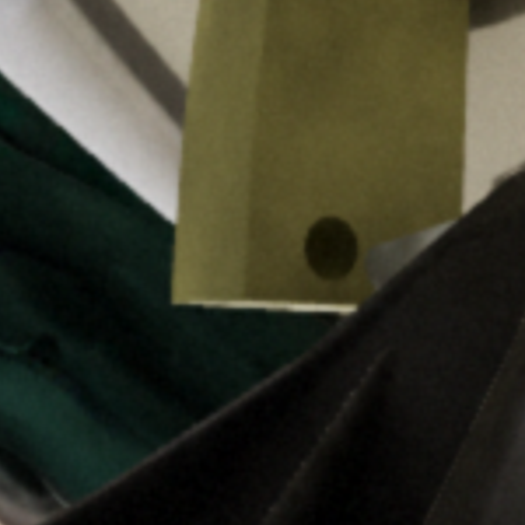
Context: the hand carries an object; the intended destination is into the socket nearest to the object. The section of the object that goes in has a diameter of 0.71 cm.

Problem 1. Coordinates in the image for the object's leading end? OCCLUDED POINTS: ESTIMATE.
(379, 269)
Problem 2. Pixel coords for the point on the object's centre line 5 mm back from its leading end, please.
(406, 261)
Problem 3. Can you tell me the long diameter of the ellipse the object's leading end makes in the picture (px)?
48 px
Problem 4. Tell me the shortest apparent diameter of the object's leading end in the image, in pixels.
26 px
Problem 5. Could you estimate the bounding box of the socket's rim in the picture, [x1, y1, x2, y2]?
[304, 216, 357, 280]
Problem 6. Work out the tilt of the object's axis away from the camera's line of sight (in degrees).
56.1 degrees
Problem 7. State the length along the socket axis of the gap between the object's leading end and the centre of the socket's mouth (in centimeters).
0.98 cm
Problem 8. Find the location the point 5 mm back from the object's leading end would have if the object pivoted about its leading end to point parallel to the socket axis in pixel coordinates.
(400, 267)
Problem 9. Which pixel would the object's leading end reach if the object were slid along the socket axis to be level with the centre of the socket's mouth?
(342, 272)
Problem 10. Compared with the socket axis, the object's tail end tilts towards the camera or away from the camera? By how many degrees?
Unclear from this view: somewhere between 7.0 degrees towards and 24.0 degrees away. A closer look or another angle would help.
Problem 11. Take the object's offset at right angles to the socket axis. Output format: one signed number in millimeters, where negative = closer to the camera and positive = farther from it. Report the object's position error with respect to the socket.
1.6
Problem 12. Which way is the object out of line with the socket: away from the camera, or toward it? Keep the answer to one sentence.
It is out of line away from the camera.
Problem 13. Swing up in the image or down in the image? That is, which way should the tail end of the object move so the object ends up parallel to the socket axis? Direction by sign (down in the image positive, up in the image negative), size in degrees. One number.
10.0
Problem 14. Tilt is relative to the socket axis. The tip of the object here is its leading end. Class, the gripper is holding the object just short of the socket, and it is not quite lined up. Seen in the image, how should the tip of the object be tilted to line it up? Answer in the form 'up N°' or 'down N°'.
up 10.0°
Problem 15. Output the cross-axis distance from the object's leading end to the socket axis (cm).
0.42 cm
